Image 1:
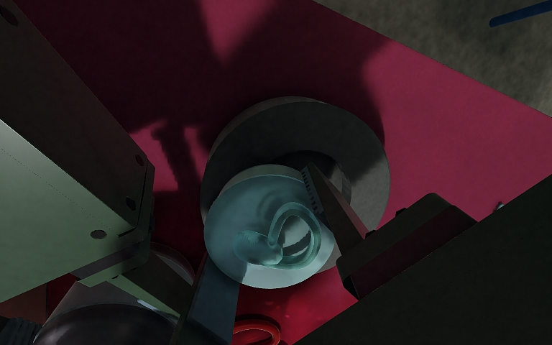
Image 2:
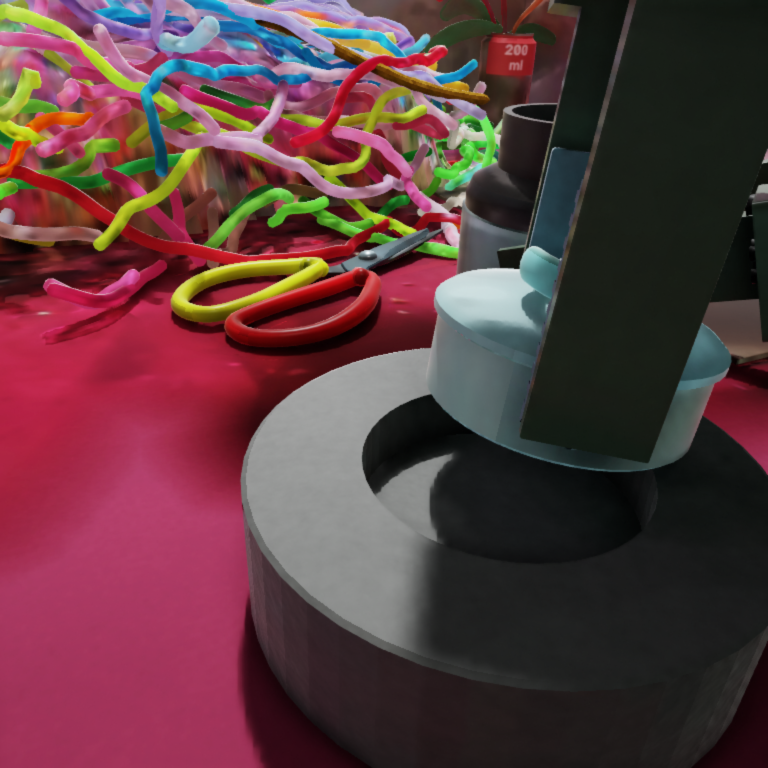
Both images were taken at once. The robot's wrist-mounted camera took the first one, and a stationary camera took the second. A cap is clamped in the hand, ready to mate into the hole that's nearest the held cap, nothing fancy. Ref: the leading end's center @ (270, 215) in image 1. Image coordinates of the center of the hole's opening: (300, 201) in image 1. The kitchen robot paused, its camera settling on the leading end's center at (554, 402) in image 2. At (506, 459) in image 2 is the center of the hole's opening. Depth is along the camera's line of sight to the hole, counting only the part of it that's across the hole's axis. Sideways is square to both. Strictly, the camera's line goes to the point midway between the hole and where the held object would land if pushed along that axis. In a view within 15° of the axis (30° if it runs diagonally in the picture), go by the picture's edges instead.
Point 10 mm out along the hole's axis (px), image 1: (304, 209)

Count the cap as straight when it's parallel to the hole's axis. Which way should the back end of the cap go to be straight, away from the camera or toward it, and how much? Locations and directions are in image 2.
Toward the camera, 6 degrees.
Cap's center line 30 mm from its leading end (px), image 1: (270, 246)

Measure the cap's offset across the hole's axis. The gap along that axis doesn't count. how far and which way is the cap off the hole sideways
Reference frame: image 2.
9 mm right

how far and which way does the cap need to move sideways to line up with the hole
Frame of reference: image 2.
9 mm left

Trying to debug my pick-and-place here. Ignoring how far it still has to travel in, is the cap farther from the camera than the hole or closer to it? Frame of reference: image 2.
Farther

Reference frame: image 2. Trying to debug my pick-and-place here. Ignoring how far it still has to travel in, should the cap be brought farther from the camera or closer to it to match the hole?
Closer

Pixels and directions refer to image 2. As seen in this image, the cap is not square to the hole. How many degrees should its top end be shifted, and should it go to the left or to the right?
5 degrees, to the left

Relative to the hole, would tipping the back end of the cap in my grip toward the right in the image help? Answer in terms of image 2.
No
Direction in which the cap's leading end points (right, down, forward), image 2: [-0.15, 0.90, 0.42]
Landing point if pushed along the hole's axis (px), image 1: (268, 209)
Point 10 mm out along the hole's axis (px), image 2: (511, 423)
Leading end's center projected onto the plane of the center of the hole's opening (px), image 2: (549, 425)

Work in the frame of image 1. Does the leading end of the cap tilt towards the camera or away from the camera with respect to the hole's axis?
Away

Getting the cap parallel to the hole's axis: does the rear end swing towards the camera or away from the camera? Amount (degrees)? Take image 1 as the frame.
Away, 3°
